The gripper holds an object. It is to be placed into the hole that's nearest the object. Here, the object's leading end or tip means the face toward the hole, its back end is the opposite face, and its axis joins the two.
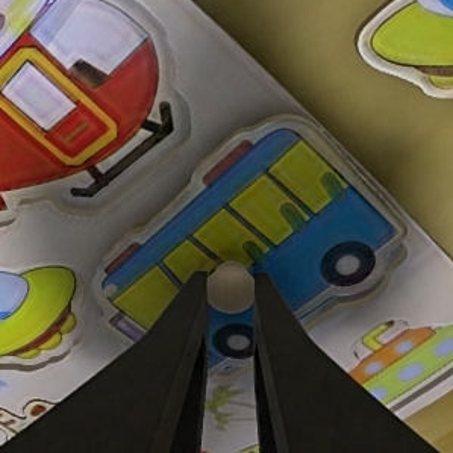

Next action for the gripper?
Swing the object's back end 5° right and 5° farther from the camera, pivoting on its leading end. Move the object 4.5 mm right and 15.2 mm farther from the camera. Then guide it straight in.
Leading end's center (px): [234, 270]
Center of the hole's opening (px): [255, 300]
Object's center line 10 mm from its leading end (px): [232, 295]
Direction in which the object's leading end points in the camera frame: [-0.01, -0.33, 0.94]
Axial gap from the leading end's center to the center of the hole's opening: 4.2 mm
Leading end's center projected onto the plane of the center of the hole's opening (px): [232, 260]
